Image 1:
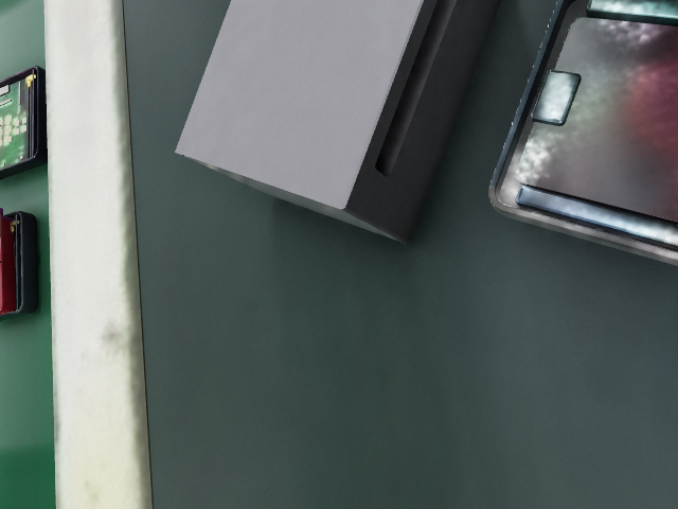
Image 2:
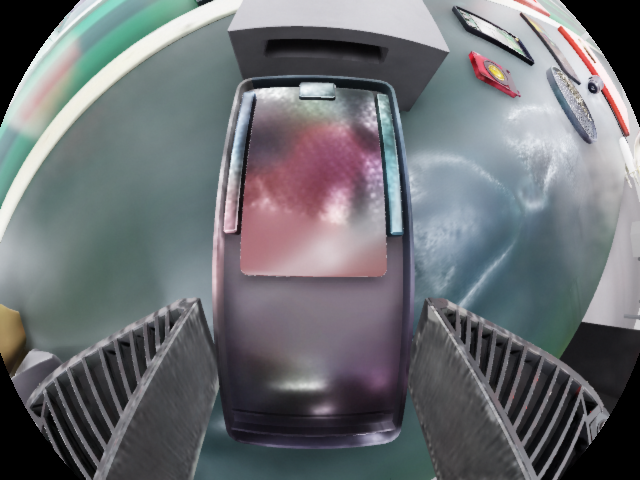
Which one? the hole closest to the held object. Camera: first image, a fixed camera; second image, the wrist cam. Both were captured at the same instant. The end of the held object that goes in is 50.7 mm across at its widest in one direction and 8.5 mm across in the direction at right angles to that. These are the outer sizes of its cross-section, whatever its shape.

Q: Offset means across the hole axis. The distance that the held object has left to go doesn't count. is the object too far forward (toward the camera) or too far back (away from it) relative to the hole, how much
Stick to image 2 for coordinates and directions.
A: too far forward, 7 mm
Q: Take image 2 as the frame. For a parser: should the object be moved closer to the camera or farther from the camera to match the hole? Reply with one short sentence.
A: It should be moved farther from the camera.
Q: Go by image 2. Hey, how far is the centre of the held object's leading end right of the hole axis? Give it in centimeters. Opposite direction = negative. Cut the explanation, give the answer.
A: -0.3
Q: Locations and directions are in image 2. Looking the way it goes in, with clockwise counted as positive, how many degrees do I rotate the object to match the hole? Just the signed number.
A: +2
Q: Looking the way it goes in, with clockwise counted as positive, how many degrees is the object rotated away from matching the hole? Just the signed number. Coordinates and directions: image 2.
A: -2
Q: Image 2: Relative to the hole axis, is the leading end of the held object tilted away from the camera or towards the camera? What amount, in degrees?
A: 1 deg away
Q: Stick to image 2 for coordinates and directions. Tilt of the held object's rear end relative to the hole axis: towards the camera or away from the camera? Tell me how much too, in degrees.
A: 1 deg towards
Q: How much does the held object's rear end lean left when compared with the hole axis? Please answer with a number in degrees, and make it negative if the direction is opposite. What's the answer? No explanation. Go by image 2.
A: 0
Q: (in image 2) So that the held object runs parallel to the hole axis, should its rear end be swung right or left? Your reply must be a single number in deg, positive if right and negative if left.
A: 0
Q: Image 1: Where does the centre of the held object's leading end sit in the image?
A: [525, 99]
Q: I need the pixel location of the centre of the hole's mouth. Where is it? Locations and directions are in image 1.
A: [419, 75]
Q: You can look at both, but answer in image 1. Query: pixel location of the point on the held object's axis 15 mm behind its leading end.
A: [598, 112]
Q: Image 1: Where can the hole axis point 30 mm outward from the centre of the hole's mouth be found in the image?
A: [537, 98]
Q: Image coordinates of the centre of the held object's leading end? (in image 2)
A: [315, 83]
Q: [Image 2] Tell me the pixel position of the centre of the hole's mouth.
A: [324, 49]
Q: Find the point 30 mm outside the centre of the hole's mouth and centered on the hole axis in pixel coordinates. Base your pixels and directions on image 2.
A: [324, 98]
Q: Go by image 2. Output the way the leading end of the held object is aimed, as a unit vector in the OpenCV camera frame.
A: [0.01, -0.99, 0.12]
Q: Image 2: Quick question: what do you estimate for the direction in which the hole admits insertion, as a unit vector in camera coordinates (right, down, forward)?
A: [0.02, -1.00, 0.09]
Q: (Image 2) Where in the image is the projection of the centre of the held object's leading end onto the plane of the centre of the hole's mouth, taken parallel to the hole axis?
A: [317, 36]
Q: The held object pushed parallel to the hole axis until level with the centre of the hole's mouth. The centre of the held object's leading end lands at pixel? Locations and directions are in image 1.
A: [405, 75]
